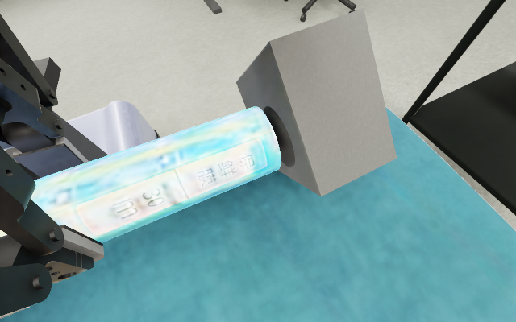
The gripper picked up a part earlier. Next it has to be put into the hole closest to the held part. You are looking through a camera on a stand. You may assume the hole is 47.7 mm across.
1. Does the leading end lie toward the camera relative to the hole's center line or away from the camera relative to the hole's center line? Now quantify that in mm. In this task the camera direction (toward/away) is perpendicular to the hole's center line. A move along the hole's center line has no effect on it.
Unclear from this view: probably between 10.0 mm toward and 1.0 mm away. I'd look again from closer, or from another side.
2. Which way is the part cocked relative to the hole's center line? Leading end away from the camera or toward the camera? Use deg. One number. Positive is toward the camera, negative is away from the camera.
-3
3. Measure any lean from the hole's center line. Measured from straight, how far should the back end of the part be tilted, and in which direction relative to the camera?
3°, away from the camera
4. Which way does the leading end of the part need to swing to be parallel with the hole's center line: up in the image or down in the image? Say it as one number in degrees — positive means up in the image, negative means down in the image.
+3
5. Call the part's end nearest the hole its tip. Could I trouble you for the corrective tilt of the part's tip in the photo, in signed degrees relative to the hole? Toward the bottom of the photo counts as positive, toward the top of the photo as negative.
-3°
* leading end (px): [265, 138]
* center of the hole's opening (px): [277, 137]
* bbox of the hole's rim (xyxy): [263, 106, 294, 167]
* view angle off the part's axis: 73 degrees
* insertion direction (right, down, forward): [0.90, -0.40, 0.17]
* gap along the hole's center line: 9.9 mm
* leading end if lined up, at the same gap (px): [265, 143]
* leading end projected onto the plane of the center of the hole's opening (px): [278, 133]
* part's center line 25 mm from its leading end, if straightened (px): [232, 153]
